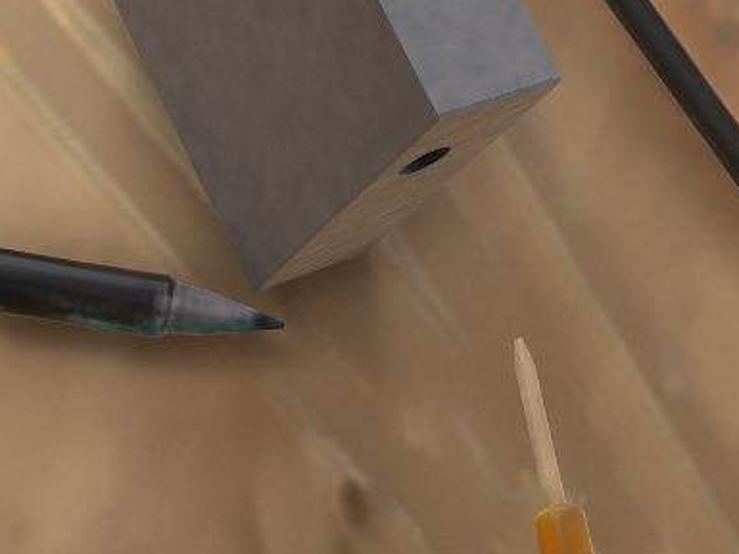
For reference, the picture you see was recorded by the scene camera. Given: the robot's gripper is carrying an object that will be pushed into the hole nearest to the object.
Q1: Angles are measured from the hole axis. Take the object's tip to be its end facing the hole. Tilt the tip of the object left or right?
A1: Left
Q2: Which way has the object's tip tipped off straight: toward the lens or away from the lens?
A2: Away from the lens, by 9°.
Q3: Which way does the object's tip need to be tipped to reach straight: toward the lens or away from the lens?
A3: Toward the lens, by 9°.
